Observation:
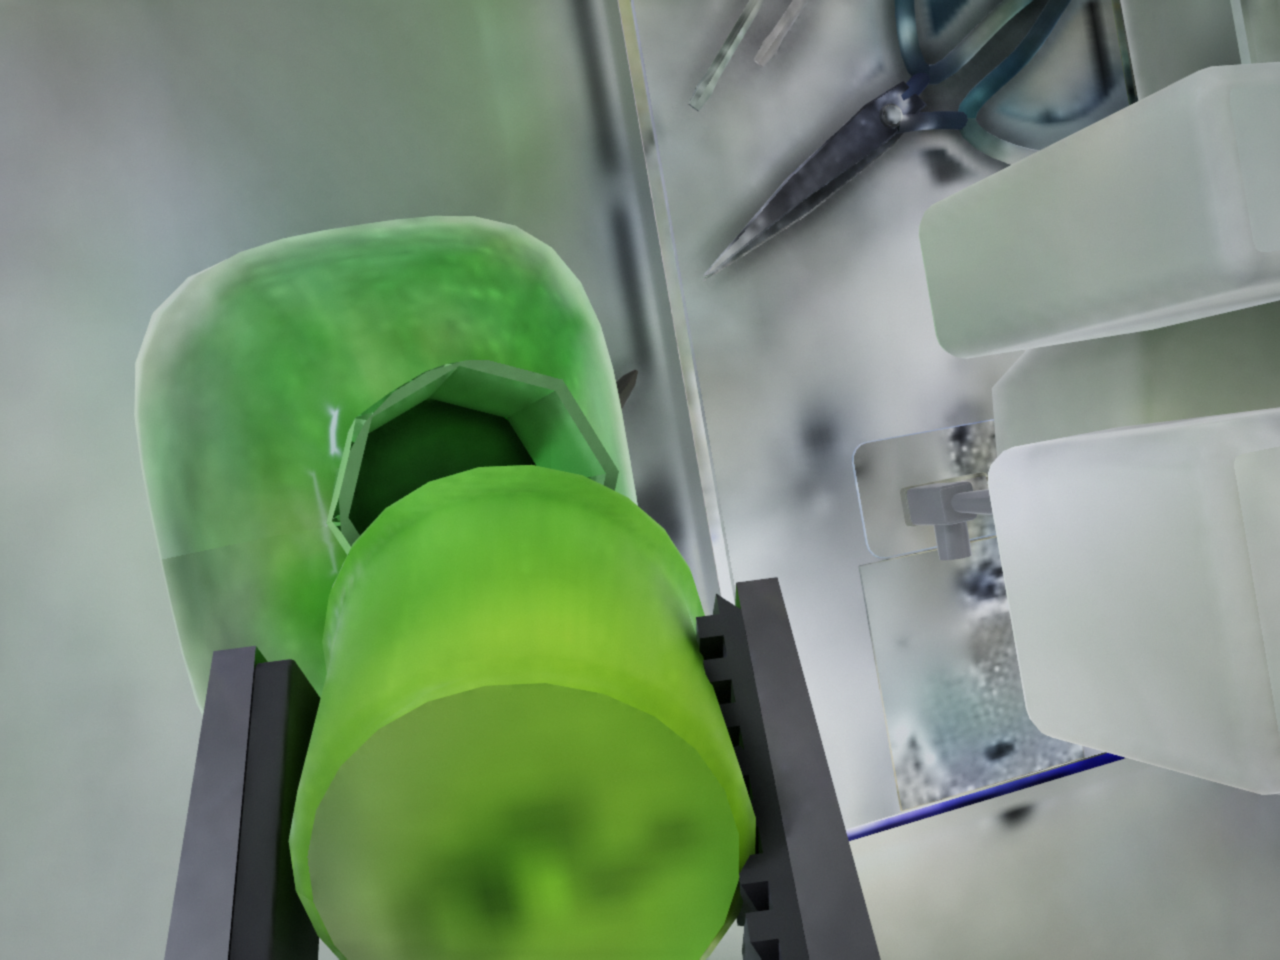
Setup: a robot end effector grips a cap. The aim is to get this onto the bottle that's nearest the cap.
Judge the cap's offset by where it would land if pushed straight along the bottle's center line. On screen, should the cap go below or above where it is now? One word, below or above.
above

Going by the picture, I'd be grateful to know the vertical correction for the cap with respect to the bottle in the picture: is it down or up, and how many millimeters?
Up, 14.6 mm

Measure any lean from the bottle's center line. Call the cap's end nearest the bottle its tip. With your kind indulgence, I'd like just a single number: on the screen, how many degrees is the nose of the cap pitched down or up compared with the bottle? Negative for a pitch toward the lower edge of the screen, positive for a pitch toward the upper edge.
+21°

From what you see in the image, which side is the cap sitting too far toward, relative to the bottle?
The right

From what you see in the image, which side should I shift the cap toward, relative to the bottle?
The left

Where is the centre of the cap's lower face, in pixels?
(518, 638)

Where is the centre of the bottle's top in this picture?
(482, 494)

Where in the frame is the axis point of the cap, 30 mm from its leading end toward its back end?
(501, 823)

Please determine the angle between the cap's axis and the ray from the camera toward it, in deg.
27°

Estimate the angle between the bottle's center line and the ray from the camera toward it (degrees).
10°

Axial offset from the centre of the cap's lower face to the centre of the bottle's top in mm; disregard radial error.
Hard to tell from nearly end-on: roughly 7 to 20 mm. A look from the side would help.

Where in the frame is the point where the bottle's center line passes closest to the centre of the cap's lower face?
(497, 491)

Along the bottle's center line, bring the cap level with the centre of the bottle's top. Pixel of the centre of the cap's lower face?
(501, 630)
